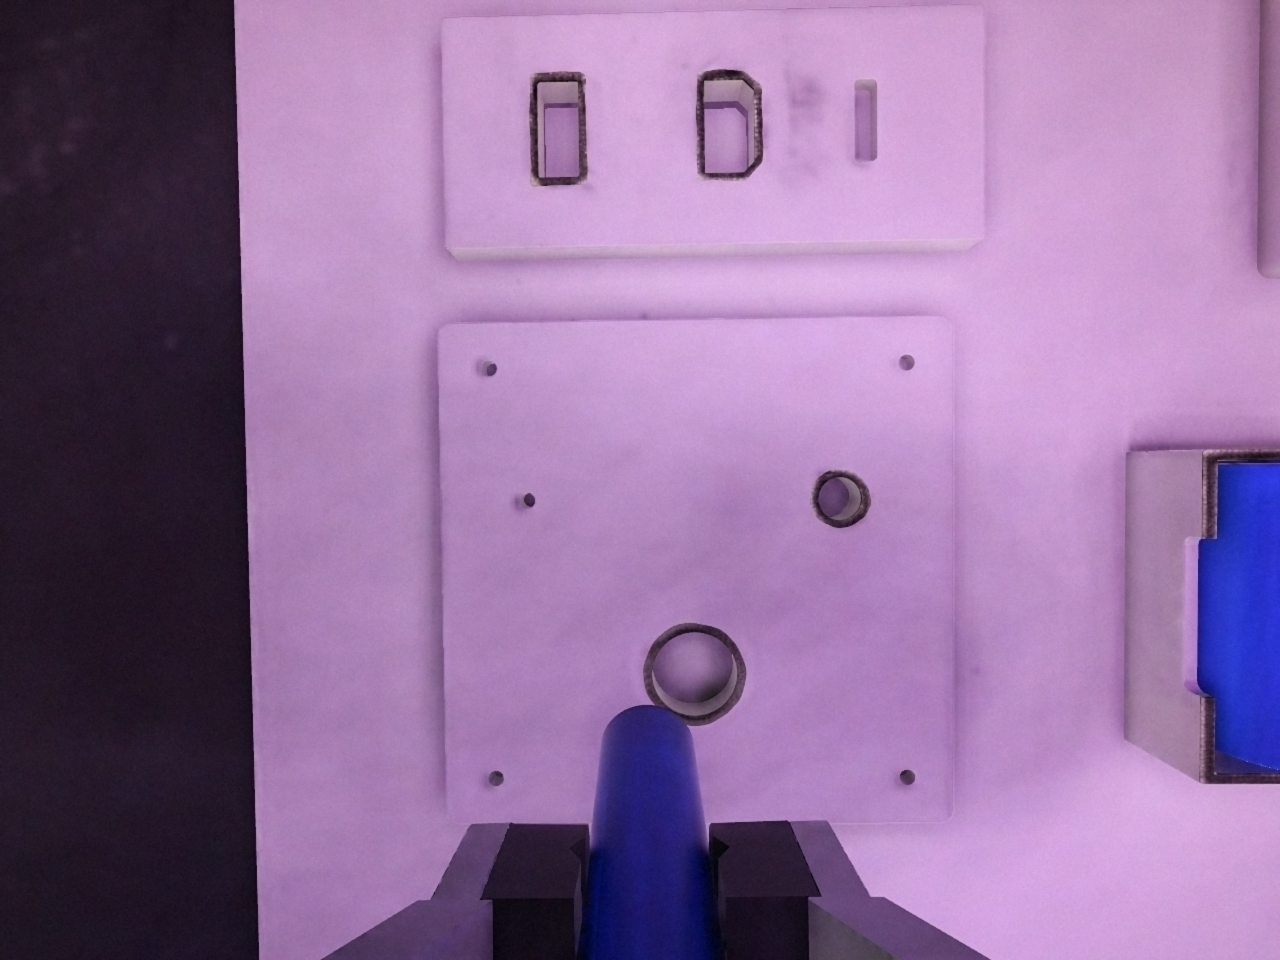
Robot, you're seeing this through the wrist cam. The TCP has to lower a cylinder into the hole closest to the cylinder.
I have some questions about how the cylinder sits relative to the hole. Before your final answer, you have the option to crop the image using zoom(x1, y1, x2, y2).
zoom(410, 430, 940, 960)
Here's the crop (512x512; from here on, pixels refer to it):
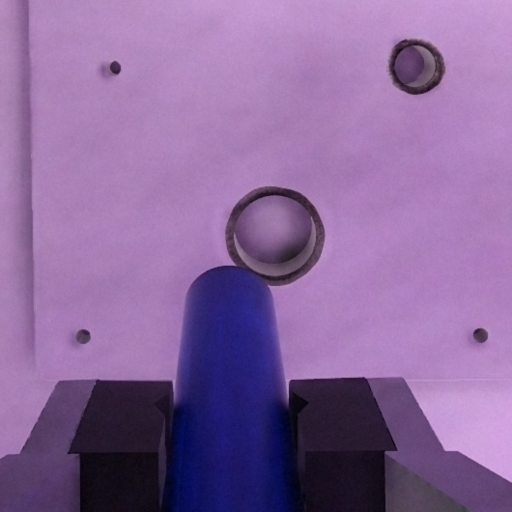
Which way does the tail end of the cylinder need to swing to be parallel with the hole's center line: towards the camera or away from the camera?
towards
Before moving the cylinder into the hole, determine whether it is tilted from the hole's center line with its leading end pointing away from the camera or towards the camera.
towards
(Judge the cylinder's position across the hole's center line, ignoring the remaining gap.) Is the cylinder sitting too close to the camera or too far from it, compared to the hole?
Too far
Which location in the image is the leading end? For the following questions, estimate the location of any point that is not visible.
(229, 306)
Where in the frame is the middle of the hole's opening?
(275, 236)
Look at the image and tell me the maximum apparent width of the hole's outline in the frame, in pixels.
83
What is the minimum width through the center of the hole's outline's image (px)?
80
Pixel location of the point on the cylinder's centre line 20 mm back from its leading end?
(230, 383)
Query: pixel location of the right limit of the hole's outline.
(316, 232)
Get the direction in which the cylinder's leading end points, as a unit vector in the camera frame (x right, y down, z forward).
[0.01, -0.15, 0.99]
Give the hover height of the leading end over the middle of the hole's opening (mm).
30
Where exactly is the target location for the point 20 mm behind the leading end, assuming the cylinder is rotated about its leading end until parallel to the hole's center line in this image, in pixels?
(228, 367)
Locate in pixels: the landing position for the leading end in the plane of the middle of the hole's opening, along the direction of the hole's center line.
(230, 247)
